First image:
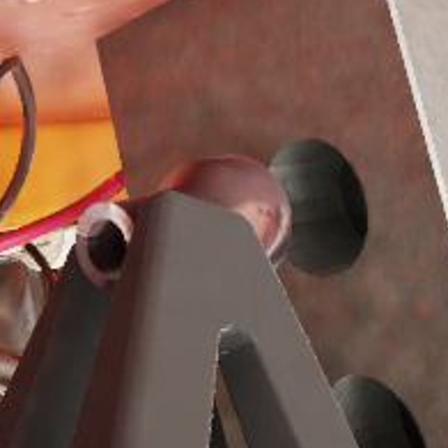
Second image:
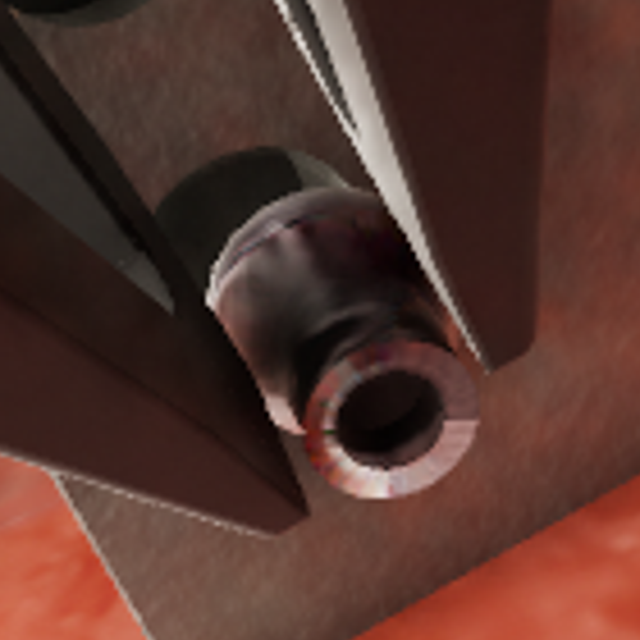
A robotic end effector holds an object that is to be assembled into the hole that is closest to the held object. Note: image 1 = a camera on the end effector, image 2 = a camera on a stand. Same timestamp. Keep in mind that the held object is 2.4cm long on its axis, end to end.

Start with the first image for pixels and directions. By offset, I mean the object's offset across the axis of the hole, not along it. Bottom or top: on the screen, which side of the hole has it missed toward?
top
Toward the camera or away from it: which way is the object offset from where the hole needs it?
Away
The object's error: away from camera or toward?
Away from the camera.
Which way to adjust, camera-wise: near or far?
Near.
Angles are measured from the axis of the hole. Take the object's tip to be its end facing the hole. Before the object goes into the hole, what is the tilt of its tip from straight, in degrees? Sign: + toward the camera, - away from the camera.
-11°
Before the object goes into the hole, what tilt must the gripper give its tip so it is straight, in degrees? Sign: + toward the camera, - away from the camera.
+11°
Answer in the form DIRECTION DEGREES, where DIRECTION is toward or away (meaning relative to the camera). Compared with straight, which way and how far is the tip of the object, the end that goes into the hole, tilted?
away 11
